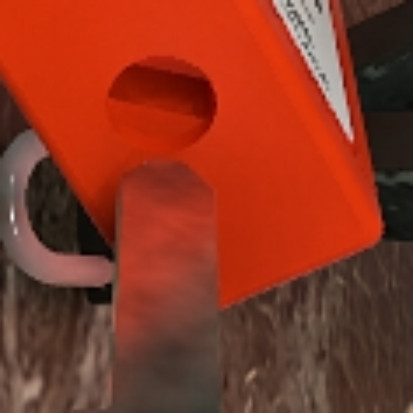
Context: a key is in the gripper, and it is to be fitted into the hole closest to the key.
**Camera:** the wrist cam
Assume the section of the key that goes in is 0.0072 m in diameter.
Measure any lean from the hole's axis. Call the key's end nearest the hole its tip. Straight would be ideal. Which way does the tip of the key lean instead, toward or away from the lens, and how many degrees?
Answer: Toward the lens, 4°
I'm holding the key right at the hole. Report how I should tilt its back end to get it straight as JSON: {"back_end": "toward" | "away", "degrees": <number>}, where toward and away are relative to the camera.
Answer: {"back_end": "toward", "degrees": 4}
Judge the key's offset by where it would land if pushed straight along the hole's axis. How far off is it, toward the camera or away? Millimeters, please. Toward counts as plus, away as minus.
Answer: -4.8 mm
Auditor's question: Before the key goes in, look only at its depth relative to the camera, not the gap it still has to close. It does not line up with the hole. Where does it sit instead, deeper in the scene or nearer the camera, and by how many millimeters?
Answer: Deeper in the scene, 4.8 mm
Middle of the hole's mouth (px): [161, 105]
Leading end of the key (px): [167, 170]
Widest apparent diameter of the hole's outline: 111 px
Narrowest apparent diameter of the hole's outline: 96 px
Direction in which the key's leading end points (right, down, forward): [0.09, -0.58, 0.81]
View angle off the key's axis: 35 degrees
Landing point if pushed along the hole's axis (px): [167, 160]
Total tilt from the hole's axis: 4 degrees
